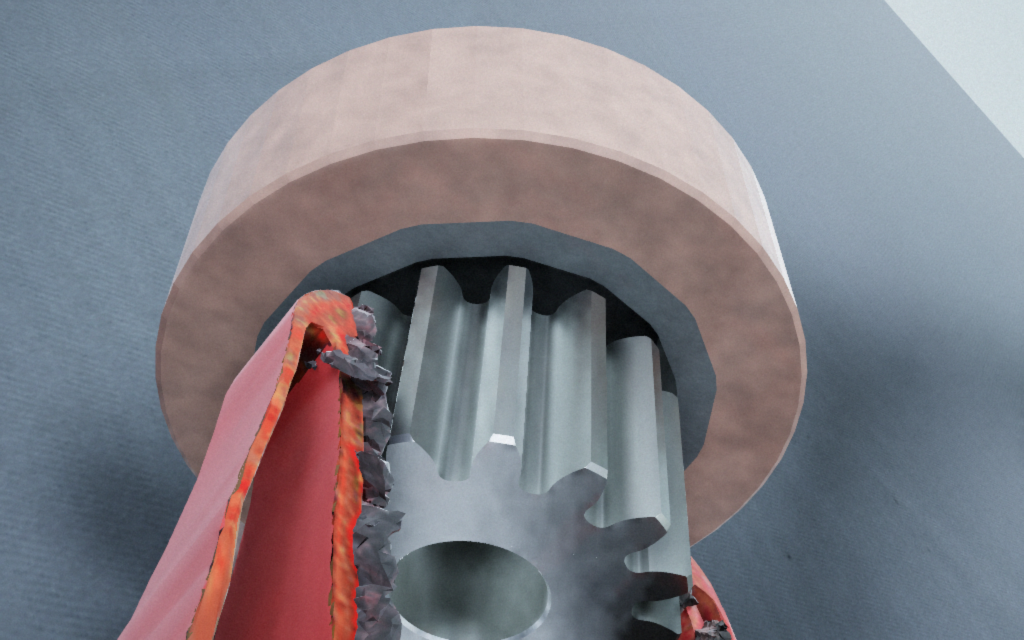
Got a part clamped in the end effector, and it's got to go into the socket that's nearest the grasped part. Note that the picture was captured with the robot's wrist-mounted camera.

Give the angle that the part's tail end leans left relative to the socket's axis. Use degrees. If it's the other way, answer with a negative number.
3.5
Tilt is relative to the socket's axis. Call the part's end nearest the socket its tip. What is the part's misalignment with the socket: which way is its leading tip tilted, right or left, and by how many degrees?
Right, 3.5 degrees
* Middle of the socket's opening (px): [482, 409]
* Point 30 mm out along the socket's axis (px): [478, 627]
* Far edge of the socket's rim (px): [480, 534]
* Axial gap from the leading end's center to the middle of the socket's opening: 4 mm
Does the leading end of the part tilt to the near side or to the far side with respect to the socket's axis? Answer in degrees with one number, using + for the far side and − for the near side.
1.7
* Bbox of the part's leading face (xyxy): [295, 262, 677, 540]
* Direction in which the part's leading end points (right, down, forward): [0.05, -0.62, 0.78]
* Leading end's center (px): [486, 414]
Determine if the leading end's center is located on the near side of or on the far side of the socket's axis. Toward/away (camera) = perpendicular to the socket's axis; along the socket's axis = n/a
Near side
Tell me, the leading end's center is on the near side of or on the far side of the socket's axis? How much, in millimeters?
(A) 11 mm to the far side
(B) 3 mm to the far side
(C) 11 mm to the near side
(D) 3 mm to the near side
D
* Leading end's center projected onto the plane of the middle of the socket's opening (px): [486, 388]
